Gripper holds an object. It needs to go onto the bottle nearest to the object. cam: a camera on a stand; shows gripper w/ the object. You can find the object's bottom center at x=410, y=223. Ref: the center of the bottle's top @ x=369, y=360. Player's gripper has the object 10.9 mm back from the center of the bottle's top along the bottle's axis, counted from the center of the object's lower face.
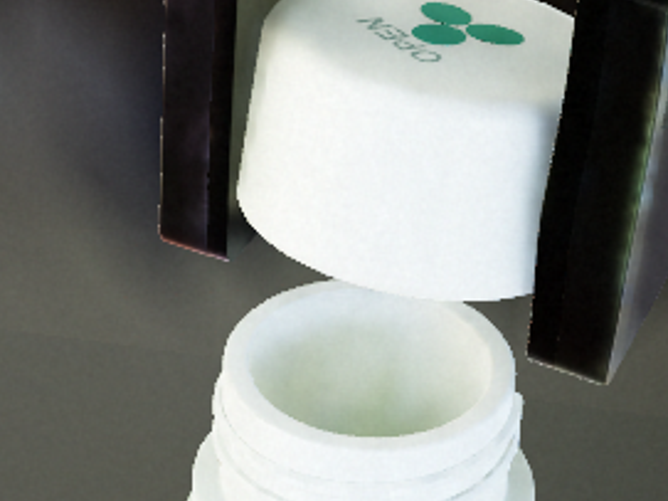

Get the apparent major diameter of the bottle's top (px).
293 px
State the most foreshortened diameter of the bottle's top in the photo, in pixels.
175 px
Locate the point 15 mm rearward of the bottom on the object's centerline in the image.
x=440, y=59
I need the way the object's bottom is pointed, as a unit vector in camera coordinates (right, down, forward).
[-0.14, 0.89, 0.44]
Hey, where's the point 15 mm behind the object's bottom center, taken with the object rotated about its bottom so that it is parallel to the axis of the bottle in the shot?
x=419, y=70
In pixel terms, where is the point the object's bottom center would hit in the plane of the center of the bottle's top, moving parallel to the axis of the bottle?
x=403, y=327
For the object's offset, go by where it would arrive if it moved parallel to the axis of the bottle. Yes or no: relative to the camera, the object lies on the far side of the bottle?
Yes
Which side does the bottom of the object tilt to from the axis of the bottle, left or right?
Left
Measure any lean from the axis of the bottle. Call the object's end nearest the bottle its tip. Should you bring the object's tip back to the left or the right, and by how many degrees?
The right, 7°
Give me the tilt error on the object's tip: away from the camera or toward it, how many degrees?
Toward the camera, 9°
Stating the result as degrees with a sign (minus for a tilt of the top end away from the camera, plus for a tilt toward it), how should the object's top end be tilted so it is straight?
+9°
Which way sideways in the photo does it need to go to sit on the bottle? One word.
left
